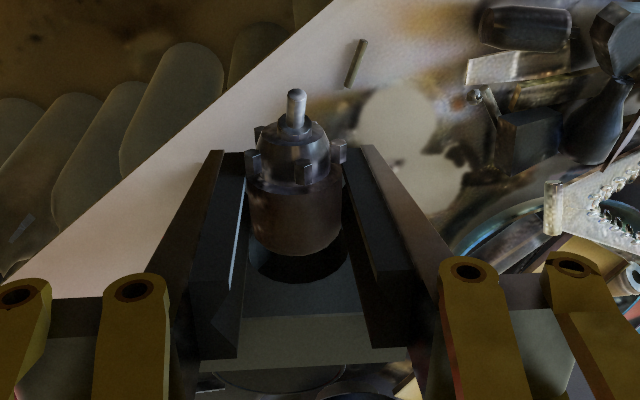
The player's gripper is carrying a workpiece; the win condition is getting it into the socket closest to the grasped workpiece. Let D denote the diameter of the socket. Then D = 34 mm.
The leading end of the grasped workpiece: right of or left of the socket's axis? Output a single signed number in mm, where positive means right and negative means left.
-0.3
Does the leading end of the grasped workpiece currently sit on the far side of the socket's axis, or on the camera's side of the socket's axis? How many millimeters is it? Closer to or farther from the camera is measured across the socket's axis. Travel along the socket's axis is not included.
0.1 mm to the far side
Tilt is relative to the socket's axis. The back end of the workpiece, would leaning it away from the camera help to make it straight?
No
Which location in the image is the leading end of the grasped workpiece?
(296, 230)
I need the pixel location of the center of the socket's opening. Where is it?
(298, 245)
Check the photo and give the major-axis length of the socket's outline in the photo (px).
102
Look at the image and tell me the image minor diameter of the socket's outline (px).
71
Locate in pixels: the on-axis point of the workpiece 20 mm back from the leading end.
(294, 177)
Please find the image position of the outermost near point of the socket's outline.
(300, 284)
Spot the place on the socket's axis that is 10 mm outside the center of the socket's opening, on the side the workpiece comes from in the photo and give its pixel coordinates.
(297, 222)
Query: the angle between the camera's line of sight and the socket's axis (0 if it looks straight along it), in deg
46.4
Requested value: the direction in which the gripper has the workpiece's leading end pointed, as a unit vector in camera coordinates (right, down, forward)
[0.01, 0.83, 0.55]
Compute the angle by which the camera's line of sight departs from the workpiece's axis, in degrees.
52.6
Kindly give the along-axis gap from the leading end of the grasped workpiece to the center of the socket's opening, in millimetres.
6.8
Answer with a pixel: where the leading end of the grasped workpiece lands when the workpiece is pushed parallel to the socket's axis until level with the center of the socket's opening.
(297, 245)
